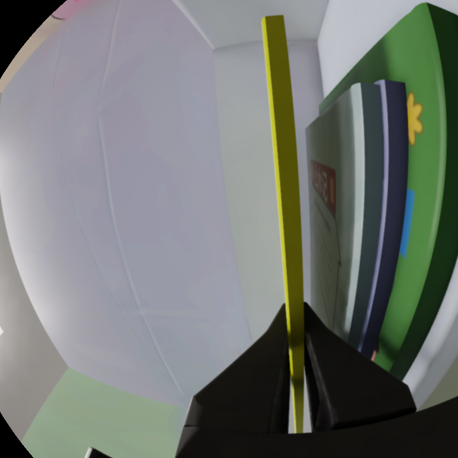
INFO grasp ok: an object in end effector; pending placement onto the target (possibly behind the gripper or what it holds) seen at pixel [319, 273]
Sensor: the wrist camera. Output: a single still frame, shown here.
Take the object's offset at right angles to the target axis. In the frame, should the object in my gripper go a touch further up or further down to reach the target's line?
down

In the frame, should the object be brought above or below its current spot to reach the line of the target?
Below

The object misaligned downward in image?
No
